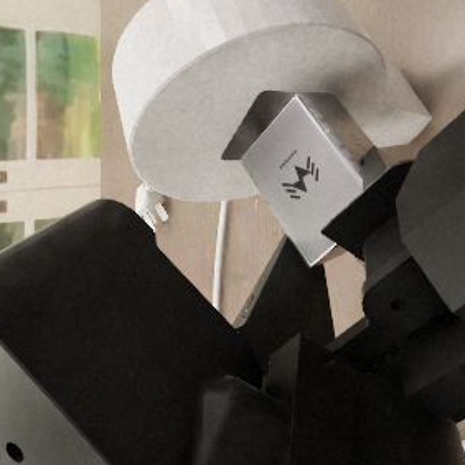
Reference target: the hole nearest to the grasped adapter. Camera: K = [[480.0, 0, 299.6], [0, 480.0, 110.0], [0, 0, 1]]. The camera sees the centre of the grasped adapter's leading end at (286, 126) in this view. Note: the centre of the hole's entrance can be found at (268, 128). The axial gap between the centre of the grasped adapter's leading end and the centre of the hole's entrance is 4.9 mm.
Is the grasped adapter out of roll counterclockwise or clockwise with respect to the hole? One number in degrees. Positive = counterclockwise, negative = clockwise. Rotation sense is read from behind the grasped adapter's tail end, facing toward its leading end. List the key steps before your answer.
Across its leading end, its midline runs from (257, 159) to (318, 91)
Matched to the hole, that would run from (264, 158) to (311, 91)
So it's rolled about 12° clockwise
Answer: -12

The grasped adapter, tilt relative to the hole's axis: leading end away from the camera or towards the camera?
towards

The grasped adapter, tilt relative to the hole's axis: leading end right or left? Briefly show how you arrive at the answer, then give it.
Leading end at (286, 126)
30 mm back along its center line: (328, 184)
If it were straight, that would be at (314, 187)
The difference has a component of 13.5 px right
At about 2.61 px/mm, that's 13.5 / 2.61 = 5.2 mm
Its tail end leans asin(5.2 / 30) = 10° that way, so its leading end points left
Answer: left

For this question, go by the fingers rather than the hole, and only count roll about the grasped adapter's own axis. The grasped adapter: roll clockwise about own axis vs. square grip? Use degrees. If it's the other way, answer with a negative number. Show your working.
Across its leading end, its midline runs from (257, 159) to (318, 91)
Square in the fingers, that would run from (256, 159) to (318, 91)
So it's rolled about 1° counterclockwise
Answer: -1

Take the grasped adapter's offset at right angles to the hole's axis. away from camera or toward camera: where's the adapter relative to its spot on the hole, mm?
toward camera, 2.6 mm

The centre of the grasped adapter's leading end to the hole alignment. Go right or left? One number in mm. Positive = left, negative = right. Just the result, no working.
+7.1

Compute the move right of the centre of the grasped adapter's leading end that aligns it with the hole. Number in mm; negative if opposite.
-7.1

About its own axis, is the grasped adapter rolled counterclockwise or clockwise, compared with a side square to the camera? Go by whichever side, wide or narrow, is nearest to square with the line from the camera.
counterclockwise
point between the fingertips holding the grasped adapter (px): (338, 197)
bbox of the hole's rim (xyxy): [218, 89, 320, 160]
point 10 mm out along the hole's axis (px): (276, 146)
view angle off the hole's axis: 56°
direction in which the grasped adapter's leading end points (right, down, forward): [-0.55, -0.74, 0.39]
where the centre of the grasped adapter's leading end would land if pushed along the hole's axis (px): (282, 118)
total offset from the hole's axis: 7.6 mm
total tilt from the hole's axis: 14°
